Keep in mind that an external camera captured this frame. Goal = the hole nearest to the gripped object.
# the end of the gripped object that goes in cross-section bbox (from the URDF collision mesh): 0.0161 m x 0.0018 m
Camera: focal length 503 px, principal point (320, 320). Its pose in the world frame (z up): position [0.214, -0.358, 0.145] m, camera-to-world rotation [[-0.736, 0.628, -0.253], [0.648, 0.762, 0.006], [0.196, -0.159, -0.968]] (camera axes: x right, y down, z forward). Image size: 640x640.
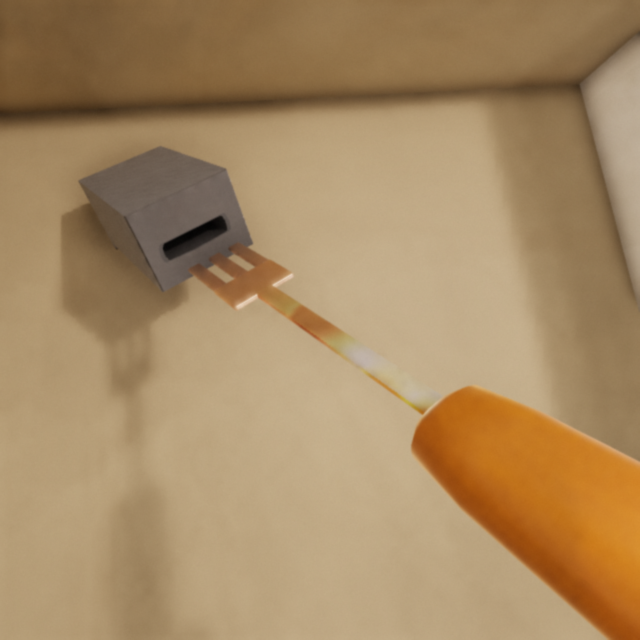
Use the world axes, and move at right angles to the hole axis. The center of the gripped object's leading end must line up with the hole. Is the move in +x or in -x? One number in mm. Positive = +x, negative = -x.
-1.2

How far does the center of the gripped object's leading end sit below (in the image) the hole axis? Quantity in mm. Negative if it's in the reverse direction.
1.5

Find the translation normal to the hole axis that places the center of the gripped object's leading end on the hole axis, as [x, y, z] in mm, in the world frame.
[-1.2, -0.8, 0.7]

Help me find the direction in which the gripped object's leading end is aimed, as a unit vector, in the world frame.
[0.01, -0.65, -0.76]

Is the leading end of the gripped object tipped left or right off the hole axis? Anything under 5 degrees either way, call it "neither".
neither

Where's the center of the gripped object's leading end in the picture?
(213, 256)

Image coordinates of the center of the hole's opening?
(195, 238)

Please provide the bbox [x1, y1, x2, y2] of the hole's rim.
[163, 215, 226, 260]

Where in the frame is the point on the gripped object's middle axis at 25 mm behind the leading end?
(261, 286)

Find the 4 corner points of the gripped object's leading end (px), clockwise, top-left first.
(187, 268), (237, 241), (239, 245), (189, 272)

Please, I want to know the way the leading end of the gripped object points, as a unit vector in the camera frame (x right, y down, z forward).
[-0.58, -0.36, 0.73]

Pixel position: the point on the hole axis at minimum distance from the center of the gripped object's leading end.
(215, 250)

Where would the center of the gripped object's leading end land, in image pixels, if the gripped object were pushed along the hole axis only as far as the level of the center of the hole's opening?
(194, 243)

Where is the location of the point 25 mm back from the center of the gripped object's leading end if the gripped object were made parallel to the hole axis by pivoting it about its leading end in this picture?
(259, 287)
